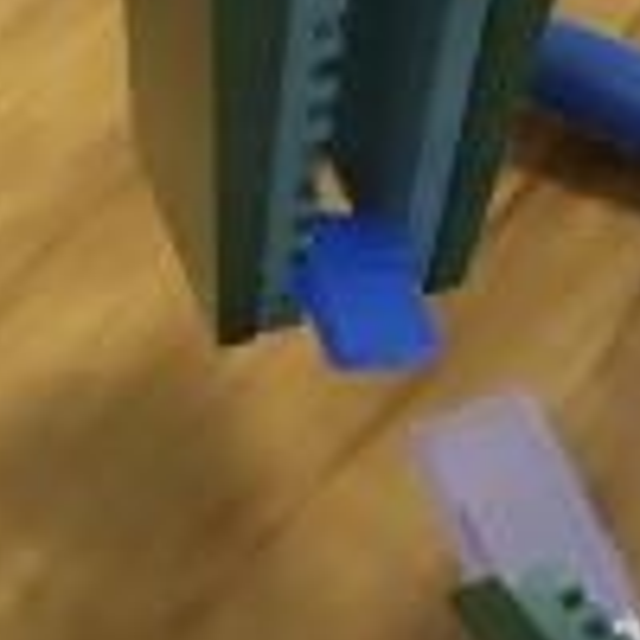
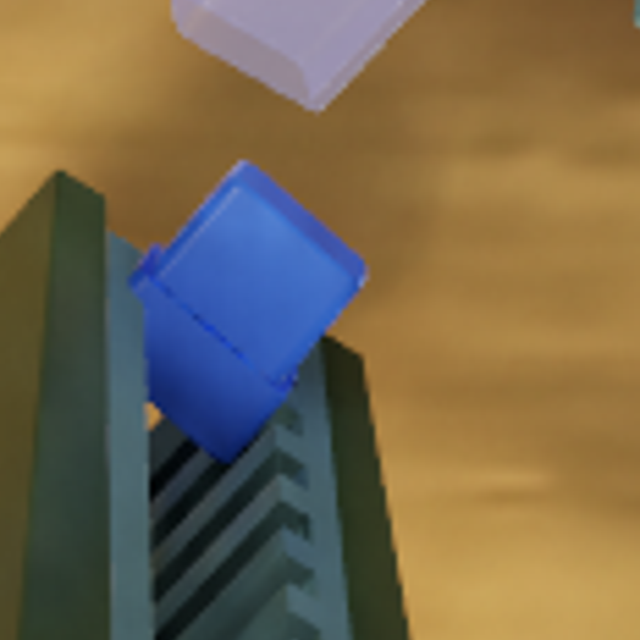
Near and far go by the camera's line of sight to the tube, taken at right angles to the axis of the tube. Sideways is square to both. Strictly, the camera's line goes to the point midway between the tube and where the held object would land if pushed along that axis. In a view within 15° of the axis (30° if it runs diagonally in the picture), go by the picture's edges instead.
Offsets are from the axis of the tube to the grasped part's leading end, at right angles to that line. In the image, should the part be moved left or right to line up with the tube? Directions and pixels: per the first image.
Right
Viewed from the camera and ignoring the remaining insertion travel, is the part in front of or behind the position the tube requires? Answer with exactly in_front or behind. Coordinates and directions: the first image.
in_front
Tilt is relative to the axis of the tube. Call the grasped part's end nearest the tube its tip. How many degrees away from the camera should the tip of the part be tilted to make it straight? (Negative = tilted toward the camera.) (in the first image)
-5.7°
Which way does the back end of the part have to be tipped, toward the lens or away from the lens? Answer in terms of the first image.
Away from the lens
